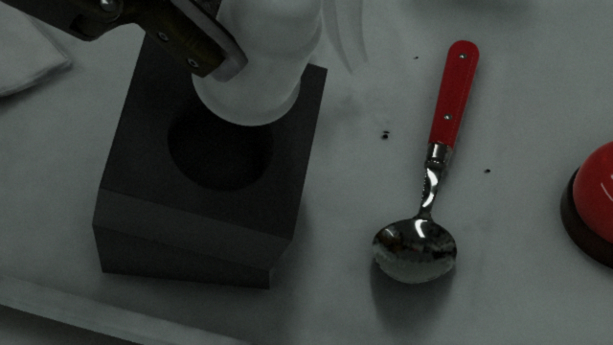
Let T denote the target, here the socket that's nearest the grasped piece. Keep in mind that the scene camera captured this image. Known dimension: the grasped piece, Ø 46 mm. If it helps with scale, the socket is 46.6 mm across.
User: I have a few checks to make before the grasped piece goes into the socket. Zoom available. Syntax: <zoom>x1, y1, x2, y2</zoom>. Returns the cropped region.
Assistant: <zoom>100, 0, 430, 330</zoom>
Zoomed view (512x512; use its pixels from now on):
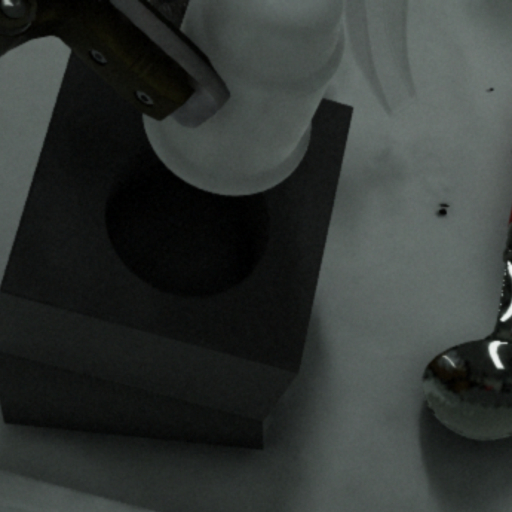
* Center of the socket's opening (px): (188, 218)
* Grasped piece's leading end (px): (227, 117)
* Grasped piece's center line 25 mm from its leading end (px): (246, 73)
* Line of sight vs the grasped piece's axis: 29°
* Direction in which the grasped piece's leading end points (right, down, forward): [-0.25, 0.37, 0.90]
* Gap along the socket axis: 27.3 mm
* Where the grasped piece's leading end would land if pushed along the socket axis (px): (208, 161)

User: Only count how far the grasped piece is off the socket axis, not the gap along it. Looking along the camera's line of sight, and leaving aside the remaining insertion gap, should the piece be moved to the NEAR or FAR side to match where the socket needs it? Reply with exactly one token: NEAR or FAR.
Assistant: NEAR

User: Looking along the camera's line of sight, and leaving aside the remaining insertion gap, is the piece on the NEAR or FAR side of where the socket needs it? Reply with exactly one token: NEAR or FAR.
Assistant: FAR

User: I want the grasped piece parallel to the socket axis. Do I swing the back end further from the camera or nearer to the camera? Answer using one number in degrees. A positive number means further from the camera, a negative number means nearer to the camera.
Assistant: 1

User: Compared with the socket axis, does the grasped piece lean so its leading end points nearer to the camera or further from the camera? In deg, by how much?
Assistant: Further, 1°

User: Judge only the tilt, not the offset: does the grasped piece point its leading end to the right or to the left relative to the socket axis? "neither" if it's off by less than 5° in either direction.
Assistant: neither
